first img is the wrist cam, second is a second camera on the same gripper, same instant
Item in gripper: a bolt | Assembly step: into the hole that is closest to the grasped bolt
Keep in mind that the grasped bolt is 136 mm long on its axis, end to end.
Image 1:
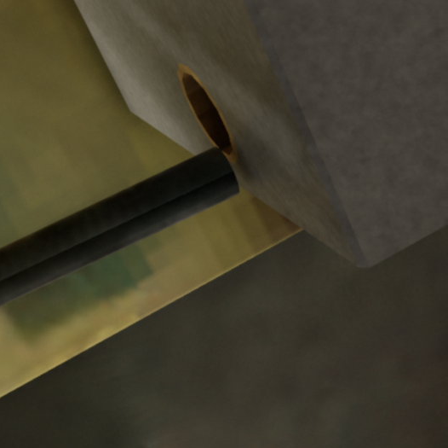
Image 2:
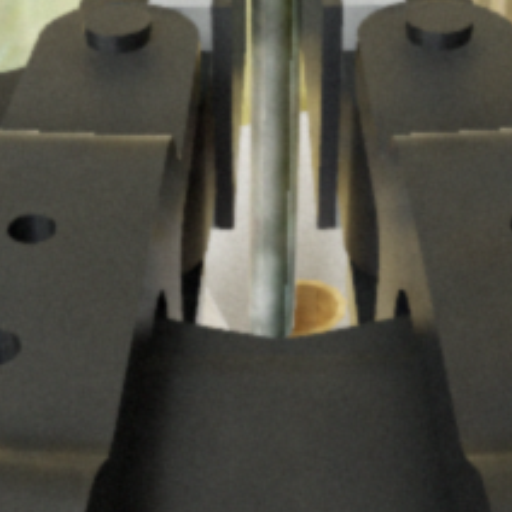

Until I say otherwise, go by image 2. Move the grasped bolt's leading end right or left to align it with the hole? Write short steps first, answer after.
Leading end at [271, 327], hole at [298, 307]
Gap along the axis ≈ 1.7 mm
Pushed straight in, it lands at [271, 336]
Its miss has a component of 28.1 px left
Scale that way ≈ 7.82 px/mm
Offset = 28.1 / 7.82 = 3.6 mm
So: Right
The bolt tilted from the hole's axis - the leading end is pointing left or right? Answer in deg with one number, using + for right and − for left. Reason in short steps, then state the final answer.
Leading end at [271, 327]
30 mm back along its center line: [274, 120]
If it were straight, that would be at [259, 126]
The difference has a component of 15.7 px right
At about 8.73 px/mm, that's 15.7 / 8.73 = 1.8 mm
Its tail end leans asin(1.8 / 30) = 3° that way, so its leading end points left
So: -3
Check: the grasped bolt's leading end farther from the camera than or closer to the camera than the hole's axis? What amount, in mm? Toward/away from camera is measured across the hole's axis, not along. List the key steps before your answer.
Image 2: leading end at [271, 327], hole at [298, 307]
Image 1: leading end at [226, 170], hole at [206, 113]
Let g be the gap along the axis, d the offset away from image 2's camera, and s the offset to the right in image 2
s ≈ -3.6 mm
In image 2 it looks -2.4 mm out along the axis: 0.78 g + 0.62 d + 0.01 s = -2.4
In image 1 it looks 1.1 mm out along the axis: 0.98 g + 0.17 d - 0.13 s = 1.1
Solving: g = 1.7 mm, d = -5.9 mm
So: 5.9 mm closer
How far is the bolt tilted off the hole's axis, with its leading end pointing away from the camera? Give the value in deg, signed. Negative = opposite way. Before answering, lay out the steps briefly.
Leading end at [271, 327]
30 mm back along its center line: [274, 120]
If it were straight, that would be at [259, 126]
The difference has a component of 5.5 px farther from the camera
At about 4.27 px/mm, that's 5.5 / 4.27 = 1.3 mm
Its tail end leans asin(1.3 / 30) = 2° that way, so its leading end points closer to the camera
So: -2
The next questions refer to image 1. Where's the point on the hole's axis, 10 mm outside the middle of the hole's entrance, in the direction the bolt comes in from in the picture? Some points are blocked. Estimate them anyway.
[127, 159]
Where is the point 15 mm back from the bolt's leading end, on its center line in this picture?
[100, 230]
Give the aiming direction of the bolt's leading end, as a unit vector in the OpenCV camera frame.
[0.90, -0.43, -0.04]
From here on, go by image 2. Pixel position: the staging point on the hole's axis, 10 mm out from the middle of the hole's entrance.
[295, 247]
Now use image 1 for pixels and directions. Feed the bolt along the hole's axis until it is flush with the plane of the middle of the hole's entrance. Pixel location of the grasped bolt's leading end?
[240, 162]
